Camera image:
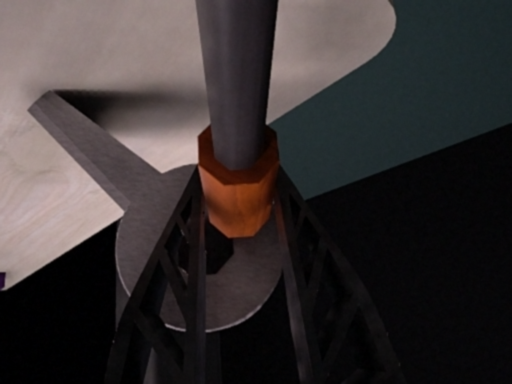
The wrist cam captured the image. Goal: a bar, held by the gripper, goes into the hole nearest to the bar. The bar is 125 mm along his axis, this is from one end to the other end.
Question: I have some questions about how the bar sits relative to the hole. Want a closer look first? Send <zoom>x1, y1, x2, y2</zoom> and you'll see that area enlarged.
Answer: <zoom>90, 80, 320, 310</zoom>
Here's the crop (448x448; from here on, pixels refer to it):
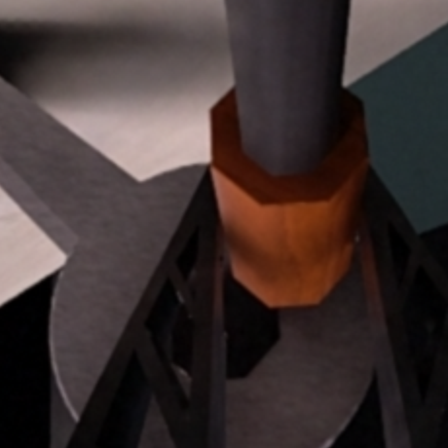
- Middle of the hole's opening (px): (216, 317)
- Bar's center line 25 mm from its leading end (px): (289, 184)
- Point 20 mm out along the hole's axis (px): (200, 291)
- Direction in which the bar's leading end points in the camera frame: [-0.03, 0.37, 0.93]
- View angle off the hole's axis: 11°
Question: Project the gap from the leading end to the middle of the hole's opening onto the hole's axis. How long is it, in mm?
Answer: Unclear from nearly end-on: roughly 0 to 14 mm. A look from the side would settle it.
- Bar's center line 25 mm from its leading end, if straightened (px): (285, 201)
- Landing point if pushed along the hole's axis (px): (291, 263)
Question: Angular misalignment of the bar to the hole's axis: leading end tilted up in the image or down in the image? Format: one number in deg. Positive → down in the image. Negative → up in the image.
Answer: 5
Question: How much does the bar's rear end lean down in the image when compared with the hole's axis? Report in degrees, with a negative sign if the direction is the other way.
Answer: -5
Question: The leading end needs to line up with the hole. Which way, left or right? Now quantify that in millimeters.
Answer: Left, 11.6 mm
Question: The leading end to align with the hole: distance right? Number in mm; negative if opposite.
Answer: -11.6
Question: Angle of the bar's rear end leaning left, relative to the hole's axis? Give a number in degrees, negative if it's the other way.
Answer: -1
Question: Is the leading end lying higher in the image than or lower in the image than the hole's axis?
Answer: Higher
